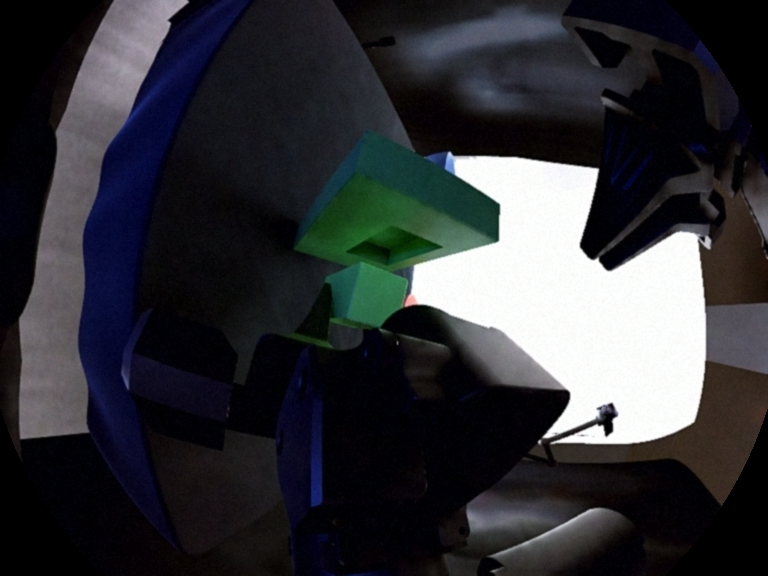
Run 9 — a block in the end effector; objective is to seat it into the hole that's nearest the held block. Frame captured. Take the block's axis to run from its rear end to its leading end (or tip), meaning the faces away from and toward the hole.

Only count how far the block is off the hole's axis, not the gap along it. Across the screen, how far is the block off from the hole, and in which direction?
12.8 mm to the left
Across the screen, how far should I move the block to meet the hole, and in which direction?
12.8 mm to the right
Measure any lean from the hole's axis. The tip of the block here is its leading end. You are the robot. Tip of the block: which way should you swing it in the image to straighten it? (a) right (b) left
b
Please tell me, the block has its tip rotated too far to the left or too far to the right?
Too far to the right.
